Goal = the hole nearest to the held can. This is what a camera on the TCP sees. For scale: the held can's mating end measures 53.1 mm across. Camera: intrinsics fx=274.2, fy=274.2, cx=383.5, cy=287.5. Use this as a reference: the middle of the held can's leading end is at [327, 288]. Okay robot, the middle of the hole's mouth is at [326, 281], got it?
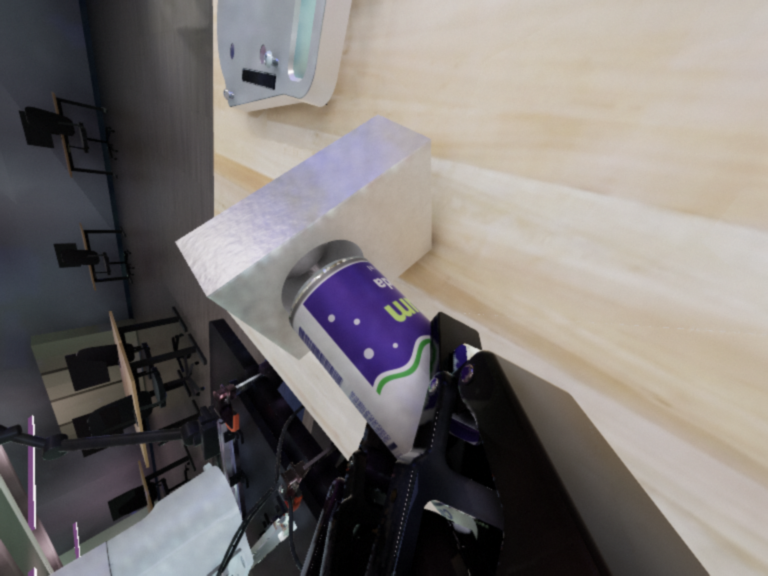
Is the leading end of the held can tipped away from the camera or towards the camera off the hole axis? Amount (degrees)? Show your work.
If it were straight, the held can would be seen about 54° from end-on
It's seen about 64° from end-on
Its rear end leans 64 - 54 = 10° away from the camera, so its leading end points towards the camera
Answer: Towards, 10 degrees

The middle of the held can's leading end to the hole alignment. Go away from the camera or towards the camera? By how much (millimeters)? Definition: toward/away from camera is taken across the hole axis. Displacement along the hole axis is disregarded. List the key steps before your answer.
Leading end at [327, 288], hole at [326, 281]
Gap along the axis ≈ 6.7 mm
Pushed straight in, it lands at [320, 281]
Its miss has a component of 4.1 px towards the camera
Scale that way ≈ 1.11 px/mm
Offset = 4.1 / 1.11 = 3.7 mm
Answer: Away, 3.7 mm

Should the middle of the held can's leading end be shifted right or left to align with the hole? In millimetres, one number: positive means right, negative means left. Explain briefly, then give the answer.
Leading end at [327, 288], hole at [326, 281]
Gap along the axis ≈ 6.7 mm
Pushed straight in, it lands at [320, 281]
Its miss has a component of 4.4 px left
Scale that way ≈ 1.8 px/mm
Offset = 4.4 / 1.8 = 2.4 mm
Answer: +2.4
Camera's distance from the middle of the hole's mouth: 15.9 cm
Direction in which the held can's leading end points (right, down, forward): [-0.67, -0.67, 0.30]
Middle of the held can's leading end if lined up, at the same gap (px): [333, 288]
